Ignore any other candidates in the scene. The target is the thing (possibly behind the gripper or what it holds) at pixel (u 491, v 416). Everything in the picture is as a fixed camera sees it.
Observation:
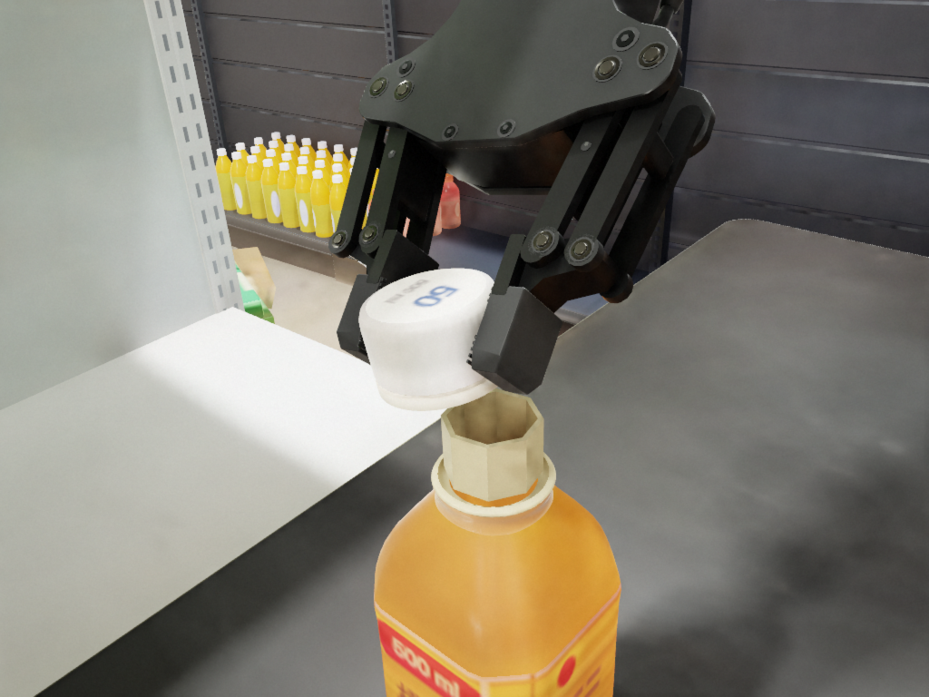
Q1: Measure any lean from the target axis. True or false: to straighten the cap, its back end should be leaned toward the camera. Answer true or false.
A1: true
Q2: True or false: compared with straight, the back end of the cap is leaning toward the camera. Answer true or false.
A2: false
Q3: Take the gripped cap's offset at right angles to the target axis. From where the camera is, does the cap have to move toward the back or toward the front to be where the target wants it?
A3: back
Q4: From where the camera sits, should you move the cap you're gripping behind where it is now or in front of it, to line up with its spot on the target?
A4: Behind
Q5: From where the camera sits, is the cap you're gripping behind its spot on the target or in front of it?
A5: In front
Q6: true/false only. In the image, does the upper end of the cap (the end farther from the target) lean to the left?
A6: true
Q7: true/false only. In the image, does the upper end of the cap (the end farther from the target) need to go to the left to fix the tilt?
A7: false
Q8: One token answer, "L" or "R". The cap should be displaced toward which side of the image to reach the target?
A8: R
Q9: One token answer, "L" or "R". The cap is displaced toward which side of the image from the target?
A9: L
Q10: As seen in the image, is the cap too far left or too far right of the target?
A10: Too far left
